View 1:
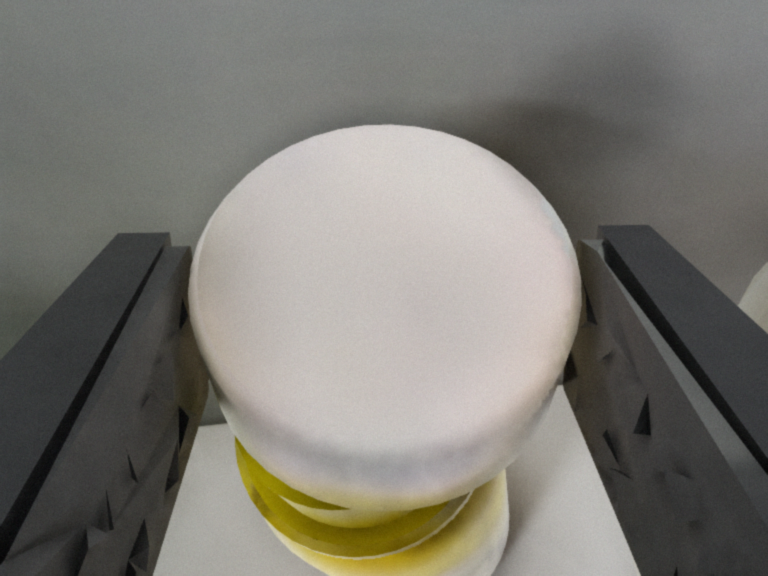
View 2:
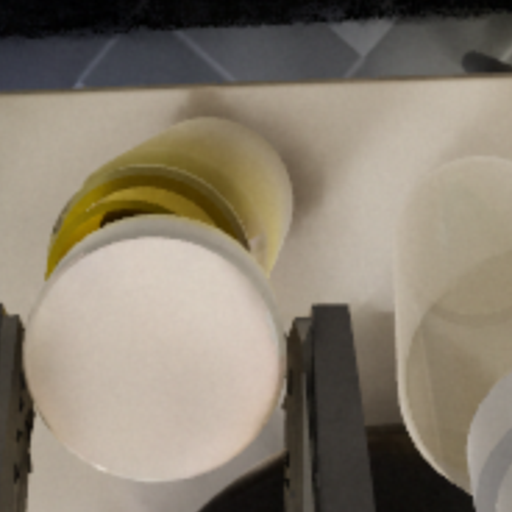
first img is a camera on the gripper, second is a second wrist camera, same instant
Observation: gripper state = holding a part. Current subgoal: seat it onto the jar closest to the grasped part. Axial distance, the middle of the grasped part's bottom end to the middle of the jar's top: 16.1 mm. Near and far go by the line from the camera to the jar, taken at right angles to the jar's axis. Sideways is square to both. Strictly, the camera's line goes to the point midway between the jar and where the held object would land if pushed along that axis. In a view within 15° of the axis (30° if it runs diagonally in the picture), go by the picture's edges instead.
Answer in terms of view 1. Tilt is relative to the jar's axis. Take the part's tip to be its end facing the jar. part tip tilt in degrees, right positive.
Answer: -10.2
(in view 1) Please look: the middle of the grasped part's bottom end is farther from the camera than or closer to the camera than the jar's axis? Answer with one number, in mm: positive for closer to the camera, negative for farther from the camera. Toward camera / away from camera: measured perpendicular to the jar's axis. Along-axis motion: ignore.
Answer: 5
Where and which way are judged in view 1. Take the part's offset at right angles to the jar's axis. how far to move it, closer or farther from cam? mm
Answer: farther, 5 mm
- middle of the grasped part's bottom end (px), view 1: (384, 346)
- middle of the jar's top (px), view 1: (341, 392)
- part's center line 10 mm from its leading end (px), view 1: (384, 289)
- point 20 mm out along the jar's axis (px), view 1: (296, 319)
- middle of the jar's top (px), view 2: (131, 287)
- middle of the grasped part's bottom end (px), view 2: (159, 334)
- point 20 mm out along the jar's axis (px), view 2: (94, 328)
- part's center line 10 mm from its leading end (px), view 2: (155, 353)
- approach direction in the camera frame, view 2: [0.23, -0.10, 0.97]
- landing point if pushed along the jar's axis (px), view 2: (182, 301)
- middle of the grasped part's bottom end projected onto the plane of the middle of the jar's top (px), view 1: (407, 402)
